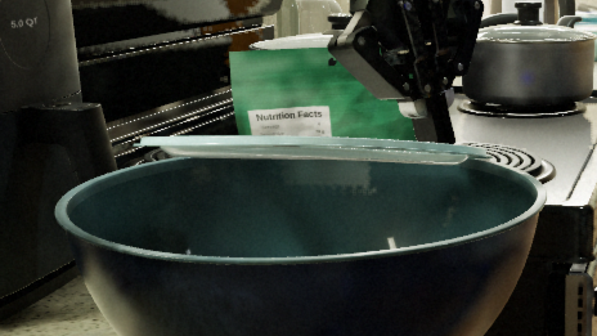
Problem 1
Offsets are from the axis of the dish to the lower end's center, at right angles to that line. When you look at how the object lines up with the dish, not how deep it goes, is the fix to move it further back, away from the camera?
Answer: No
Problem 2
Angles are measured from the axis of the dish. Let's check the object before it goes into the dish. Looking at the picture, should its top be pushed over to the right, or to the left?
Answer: Left
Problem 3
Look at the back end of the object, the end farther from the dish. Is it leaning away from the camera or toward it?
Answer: Away
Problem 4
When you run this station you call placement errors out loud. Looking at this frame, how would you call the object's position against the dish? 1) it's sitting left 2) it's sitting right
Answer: 2
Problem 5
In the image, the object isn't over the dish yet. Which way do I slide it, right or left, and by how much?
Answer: Left, 4 mm
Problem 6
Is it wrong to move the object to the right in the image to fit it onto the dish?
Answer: Yes
